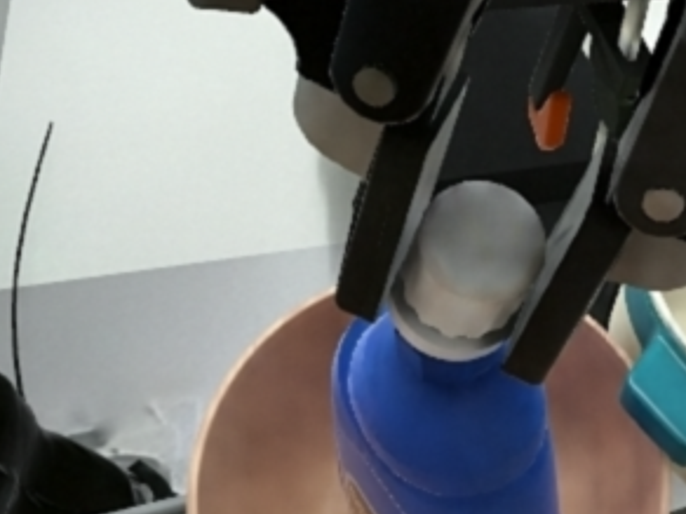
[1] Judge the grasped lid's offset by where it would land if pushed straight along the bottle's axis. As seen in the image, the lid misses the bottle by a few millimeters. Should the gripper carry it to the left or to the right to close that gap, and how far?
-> To the left, 1.5 mm

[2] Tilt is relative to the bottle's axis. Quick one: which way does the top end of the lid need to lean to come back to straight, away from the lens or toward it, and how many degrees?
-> Away from the lens, 17.8°

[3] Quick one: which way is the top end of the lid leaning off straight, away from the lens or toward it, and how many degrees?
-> Toward the lens, 17.8°

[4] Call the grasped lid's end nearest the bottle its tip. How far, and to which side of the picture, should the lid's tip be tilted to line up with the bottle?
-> 10.0° to the right

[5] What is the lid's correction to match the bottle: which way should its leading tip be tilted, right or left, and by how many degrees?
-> Right, 10.0 degrees
